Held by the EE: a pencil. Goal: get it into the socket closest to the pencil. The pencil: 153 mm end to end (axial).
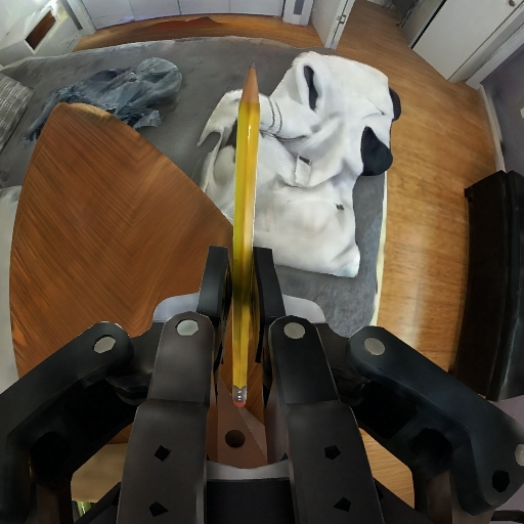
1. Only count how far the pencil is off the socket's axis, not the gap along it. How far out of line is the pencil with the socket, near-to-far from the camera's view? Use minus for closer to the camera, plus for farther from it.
+5.9 mm
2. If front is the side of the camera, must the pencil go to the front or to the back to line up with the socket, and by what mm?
To the front, 5.9 mm.
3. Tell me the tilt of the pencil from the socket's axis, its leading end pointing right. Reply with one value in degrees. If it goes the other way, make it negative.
0.4
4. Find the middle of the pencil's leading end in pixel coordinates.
[239, 402]
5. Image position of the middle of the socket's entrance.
[235, 438]
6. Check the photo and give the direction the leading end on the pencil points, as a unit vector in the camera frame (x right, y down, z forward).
[-0.07, 0.90, 0.43]
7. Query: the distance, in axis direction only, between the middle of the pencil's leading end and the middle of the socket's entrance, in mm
33.6 mm
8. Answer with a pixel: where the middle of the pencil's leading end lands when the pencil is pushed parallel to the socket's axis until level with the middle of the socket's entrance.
[238, 430]
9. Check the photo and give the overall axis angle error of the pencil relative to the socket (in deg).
0.7°
